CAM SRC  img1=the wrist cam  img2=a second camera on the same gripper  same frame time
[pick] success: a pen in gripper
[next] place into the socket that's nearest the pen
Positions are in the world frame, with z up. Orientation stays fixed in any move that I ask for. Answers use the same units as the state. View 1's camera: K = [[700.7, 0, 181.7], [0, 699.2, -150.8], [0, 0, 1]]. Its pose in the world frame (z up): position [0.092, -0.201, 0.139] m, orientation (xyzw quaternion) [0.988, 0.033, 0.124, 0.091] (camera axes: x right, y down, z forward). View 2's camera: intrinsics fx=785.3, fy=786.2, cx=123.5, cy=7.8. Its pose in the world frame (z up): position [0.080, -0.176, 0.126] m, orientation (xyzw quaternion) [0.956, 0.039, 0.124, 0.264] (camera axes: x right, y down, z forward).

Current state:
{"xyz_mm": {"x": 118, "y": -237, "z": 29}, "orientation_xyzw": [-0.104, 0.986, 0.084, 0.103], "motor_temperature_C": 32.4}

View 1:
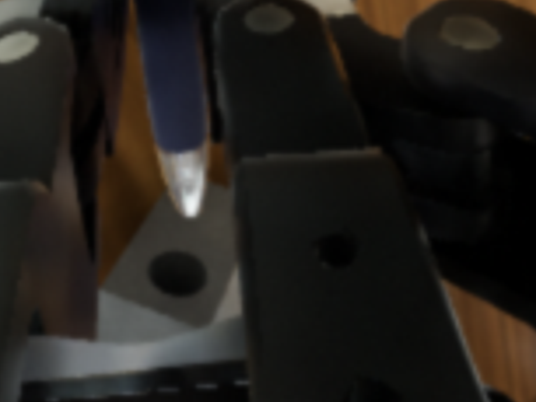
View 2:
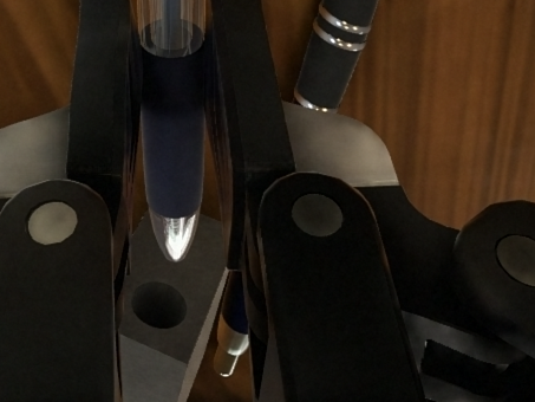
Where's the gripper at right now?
{"x": 118, "y": -237, "z": 29}

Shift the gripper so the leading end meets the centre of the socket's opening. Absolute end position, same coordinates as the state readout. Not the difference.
{"x": 116, "y": -248, "z": 31}

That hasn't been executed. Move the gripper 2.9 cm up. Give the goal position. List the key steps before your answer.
Now at {"x": 118, "y": -237, "z": 29}
Move by {"x": 0, "y": 0, "z": 29}
x: 118 + 0 = 118
y: -237 + 0 = -237
z: 29 + 29 = 58
Answer: {"x": 118, "y": -237, "z": 58}
